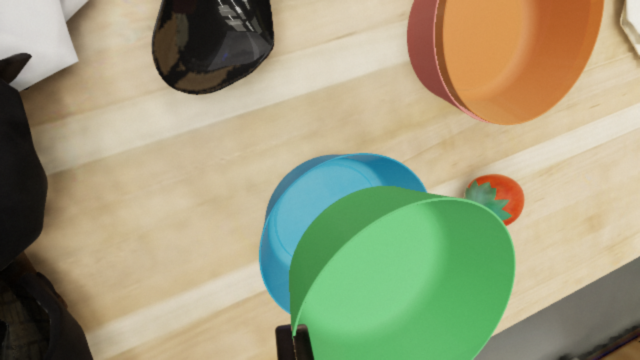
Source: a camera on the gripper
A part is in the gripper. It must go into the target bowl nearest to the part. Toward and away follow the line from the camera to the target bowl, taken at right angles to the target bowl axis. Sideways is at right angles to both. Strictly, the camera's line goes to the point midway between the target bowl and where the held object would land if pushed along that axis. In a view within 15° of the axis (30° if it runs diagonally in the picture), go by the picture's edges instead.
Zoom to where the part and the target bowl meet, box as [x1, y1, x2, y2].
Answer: [180, 50, 480, 350]
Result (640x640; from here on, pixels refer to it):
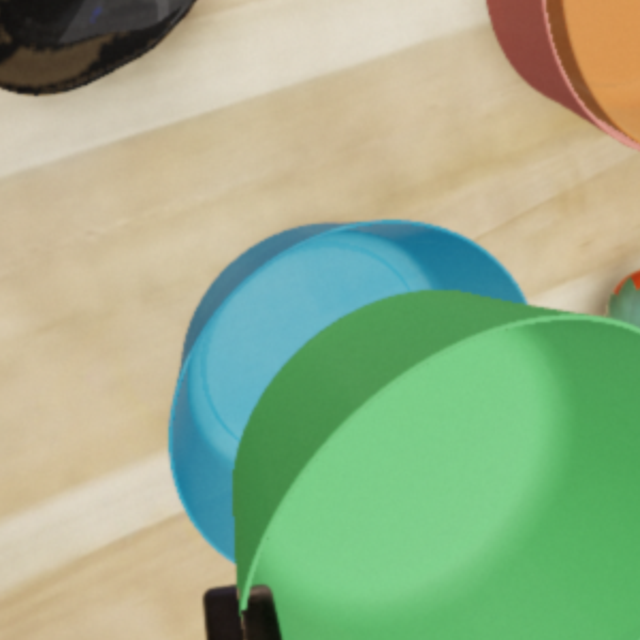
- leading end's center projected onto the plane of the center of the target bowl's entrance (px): (370, 418)
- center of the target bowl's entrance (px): (369, 415)
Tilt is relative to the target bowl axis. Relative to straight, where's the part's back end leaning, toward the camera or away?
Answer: It's leaning away from the camera.
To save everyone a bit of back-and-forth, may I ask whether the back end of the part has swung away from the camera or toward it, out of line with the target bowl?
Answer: Away
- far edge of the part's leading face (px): (476, 540)
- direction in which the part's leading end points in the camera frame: [-0.35, -0.33, 0.88]
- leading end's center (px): (399, 452)
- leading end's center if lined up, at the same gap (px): (398, 449)
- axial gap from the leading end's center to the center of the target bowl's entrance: 0.0198 m
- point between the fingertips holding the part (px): (238, 619)
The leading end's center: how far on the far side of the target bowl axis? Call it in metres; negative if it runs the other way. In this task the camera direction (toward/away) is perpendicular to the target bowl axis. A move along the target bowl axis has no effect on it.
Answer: 0.0010
